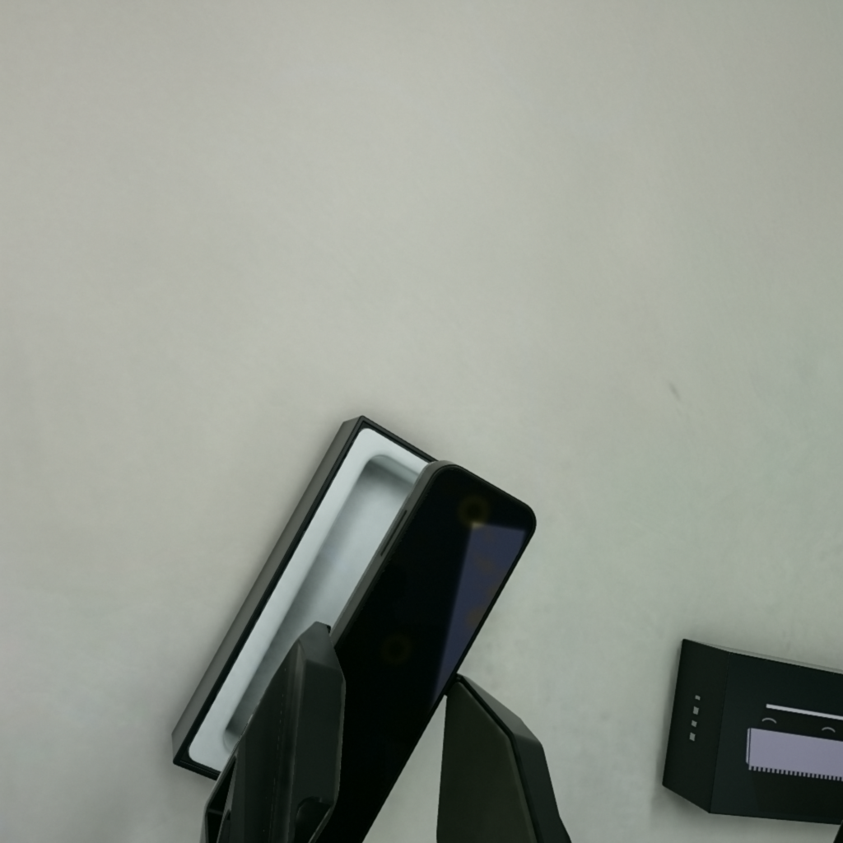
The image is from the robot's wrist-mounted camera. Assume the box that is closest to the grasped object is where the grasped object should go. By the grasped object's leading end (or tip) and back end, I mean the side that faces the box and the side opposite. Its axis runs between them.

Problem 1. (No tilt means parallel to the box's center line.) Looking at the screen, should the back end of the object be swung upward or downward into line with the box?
upward

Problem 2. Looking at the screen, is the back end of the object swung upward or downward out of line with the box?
downward

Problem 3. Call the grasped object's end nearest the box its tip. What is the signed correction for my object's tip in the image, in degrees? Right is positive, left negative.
-9°

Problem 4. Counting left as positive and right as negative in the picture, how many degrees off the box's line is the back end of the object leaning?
9°
